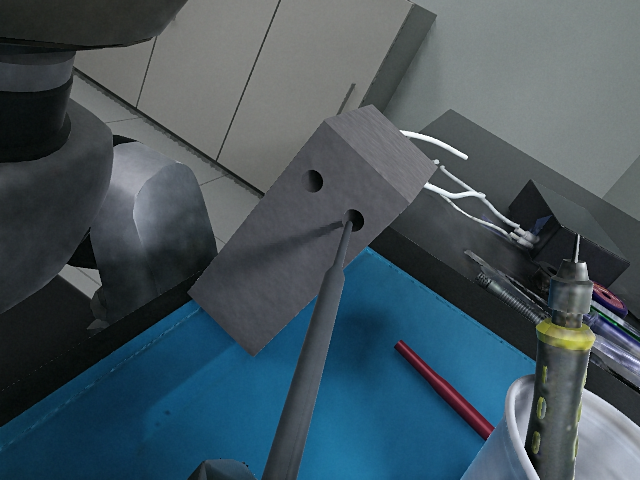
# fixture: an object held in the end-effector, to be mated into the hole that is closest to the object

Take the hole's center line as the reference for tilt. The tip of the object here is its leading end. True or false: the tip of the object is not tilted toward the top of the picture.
False
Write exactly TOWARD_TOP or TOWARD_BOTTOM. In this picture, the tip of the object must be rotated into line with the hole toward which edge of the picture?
TOWARD_BOTTOM
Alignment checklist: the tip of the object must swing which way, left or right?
right
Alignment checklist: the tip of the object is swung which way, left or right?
left
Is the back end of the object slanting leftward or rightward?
It slants rightward.
